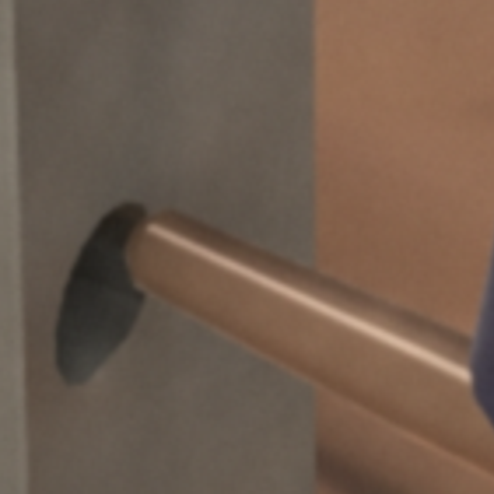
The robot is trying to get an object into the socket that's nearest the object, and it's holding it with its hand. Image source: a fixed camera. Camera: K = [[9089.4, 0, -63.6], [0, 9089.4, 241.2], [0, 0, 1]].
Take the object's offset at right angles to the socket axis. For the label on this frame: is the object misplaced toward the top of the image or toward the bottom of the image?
Top
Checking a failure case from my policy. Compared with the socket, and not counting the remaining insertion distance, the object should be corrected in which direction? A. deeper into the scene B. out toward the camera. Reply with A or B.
A
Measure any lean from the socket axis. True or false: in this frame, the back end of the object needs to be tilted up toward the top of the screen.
True
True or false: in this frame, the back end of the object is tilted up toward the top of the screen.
False
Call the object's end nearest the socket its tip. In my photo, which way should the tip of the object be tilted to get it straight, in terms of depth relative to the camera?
Away from the camera
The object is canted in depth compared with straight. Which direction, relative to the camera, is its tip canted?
Toward the camera
